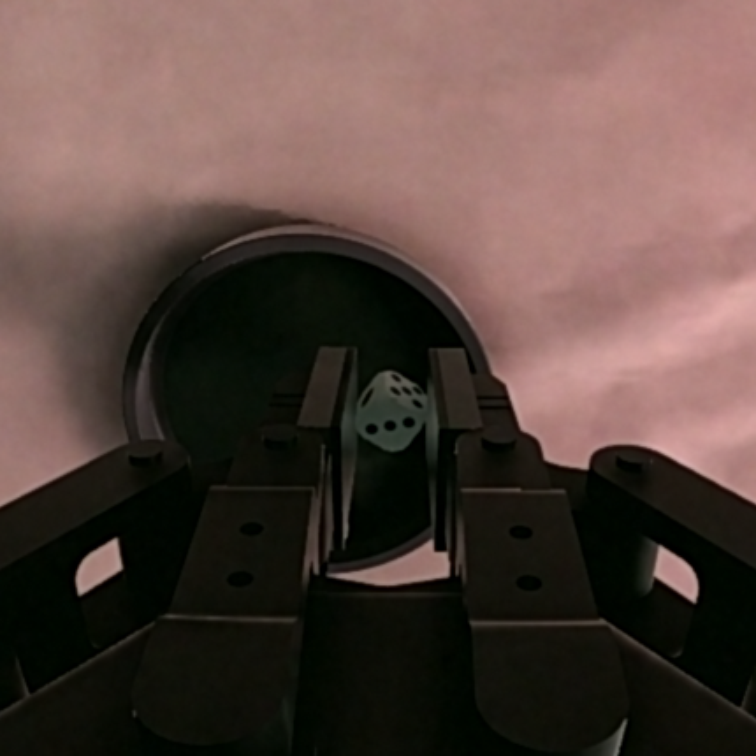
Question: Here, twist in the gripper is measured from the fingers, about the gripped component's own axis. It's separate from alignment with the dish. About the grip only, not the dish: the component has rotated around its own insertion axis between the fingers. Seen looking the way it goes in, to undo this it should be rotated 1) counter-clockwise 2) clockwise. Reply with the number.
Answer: 1

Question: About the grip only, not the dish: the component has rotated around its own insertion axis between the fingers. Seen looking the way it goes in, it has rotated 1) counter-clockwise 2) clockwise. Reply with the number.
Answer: 2

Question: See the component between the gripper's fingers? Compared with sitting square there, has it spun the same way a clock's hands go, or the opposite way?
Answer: It has spun the same way as a clock's hands, by 33.0°.

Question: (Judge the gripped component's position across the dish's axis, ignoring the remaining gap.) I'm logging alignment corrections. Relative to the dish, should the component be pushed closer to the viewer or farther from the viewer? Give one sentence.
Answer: It should be pushed farther from the viewer.

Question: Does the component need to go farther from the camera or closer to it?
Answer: Farther from the camera, by 15 mm.

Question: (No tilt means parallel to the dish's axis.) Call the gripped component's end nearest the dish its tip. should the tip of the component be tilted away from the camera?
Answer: yes

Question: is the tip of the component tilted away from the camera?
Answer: no

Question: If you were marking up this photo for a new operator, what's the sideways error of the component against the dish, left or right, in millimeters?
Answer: Right, 17 mm

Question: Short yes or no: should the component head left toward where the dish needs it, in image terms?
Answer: Yes

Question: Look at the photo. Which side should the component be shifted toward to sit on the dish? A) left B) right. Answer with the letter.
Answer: A
